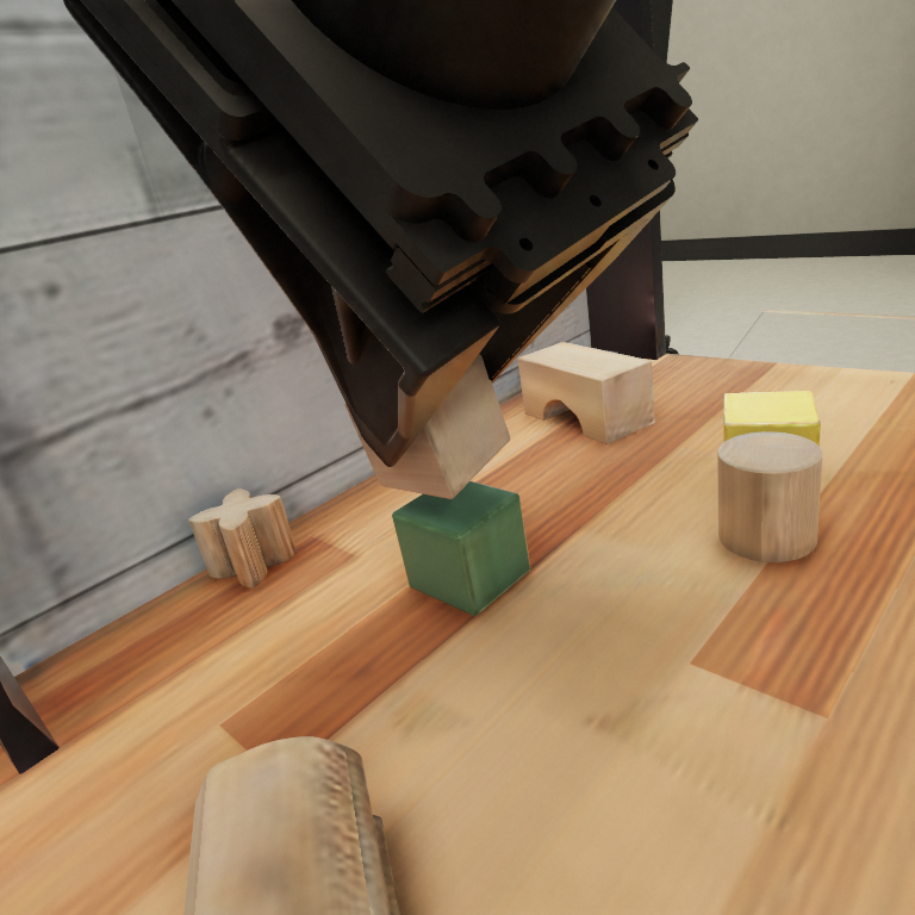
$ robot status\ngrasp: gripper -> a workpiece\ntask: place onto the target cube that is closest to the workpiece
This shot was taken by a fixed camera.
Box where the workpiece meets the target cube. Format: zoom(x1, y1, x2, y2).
zoom(310, 340, 540, 570)
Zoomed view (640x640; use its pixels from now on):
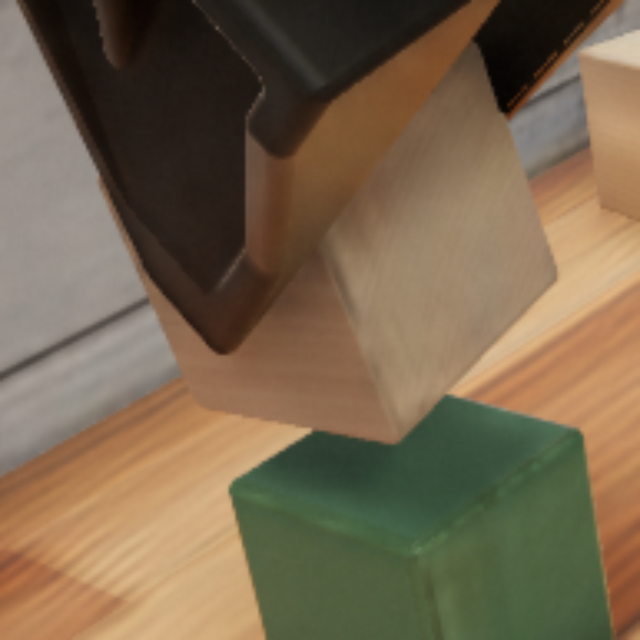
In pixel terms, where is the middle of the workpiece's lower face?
[379, 346]
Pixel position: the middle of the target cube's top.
[403, 453]
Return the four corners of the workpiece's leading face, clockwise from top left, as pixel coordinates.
[196, 409], [360, 261], [564, 282], [402, 448]
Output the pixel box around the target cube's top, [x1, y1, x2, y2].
[219, 373, 589, 550]
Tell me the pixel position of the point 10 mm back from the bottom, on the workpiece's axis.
[350, 268]
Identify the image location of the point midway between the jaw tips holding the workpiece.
[290, 232]
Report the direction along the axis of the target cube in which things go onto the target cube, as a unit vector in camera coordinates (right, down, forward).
[0.17, 0.90, 0.41]
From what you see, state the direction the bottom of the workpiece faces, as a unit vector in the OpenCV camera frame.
[0.30, 0.82, 0.48]
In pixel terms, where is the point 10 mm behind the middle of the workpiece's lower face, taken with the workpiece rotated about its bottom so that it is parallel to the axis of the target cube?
[362, 261]
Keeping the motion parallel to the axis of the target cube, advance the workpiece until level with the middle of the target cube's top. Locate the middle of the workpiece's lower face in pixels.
[400, 453]
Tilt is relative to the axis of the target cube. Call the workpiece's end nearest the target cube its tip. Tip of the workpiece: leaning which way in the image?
Right
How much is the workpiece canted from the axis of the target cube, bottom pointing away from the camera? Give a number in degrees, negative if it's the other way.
5
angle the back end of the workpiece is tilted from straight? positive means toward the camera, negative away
+5°
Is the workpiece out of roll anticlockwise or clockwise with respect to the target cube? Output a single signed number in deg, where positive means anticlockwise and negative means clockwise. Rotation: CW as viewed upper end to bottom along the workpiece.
4
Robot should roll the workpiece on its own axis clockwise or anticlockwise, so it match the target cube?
clockwise
